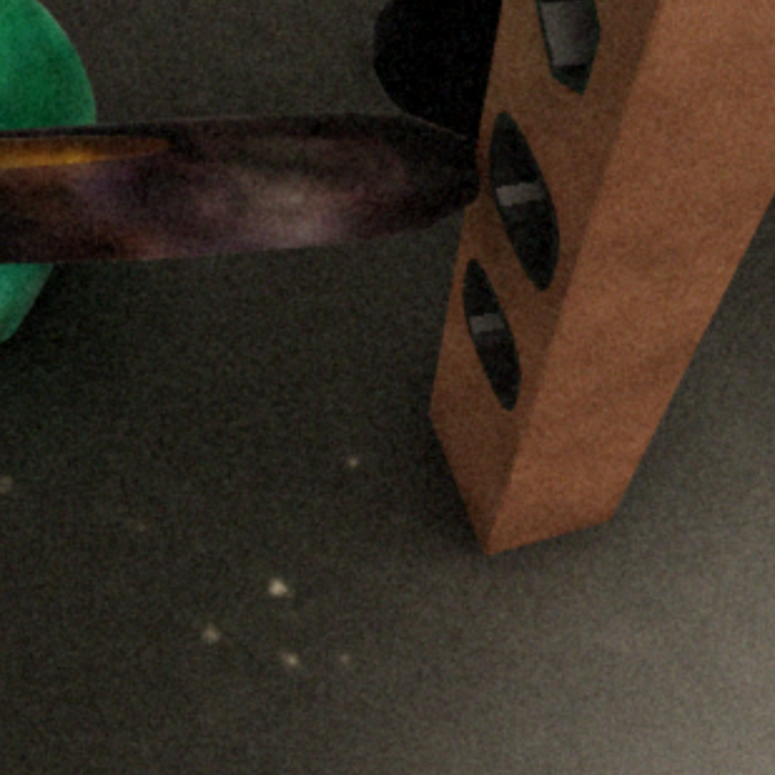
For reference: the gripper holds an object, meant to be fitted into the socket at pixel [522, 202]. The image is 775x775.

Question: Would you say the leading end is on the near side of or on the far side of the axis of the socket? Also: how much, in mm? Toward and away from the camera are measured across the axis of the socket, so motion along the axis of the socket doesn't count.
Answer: 16 mm to the far side
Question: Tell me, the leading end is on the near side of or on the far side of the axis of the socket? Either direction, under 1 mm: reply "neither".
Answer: Far side
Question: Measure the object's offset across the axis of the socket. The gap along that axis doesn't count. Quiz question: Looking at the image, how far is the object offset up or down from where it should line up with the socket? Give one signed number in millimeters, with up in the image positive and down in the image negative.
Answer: +6 mm
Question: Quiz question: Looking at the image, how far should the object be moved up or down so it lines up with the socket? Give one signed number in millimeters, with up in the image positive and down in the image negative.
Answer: -6 mm
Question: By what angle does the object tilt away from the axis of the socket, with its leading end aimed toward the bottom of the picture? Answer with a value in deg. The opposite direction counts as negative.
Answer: 6
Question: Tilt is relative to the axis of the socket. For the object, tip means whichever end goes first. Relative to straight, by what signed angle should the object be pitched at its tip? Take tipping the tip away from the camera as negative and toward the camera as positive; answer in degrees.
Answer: -3°
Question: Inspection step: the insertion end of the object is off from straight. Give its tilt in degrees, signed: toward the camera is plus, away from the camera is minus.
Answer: 3°
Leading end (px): (470, 169)
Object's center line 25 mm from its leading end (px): (322, 175)
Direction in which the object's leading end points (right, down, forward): [0.92, -0.14, 0.36]
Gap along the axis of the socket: 2 mm
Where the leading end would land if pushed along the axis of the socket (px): (483, 167)
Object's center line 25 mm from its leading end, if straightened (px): (326, 191)
